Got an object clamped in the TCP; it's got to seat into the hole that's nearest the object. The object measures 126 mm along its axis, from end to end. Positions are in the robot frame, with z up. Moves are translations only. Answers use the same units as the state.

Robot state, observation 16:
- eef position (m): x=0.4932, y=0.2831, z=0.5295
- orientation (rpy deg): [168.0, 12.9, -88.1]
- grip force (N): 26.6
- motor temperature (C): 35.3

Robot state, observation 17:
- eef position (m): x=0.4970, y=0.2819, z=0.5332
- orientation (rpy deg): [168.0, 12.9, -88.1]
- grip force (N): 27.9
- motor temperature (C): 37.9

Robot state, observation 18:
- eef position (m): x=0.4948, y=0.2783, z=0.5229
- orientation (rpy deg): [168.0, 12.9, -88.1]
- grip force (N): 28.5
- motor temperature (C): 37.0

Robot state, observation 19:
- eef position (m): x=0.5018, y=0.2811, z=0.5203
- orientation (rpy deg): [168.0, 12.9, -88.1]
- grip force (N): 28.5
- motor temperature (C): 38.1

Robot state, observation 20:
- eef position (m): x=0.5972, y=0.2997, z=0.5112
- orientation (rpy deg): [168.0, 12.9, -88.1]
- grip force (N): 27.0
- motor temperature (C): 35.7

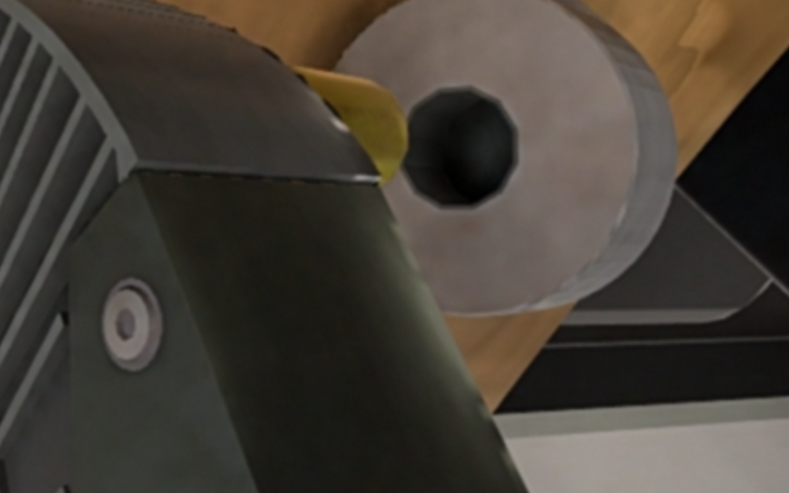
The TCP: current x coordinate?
0.5972

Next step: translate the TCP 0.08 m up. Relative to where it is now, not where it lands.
x=0.0000, y=0.0000, z=0.0800
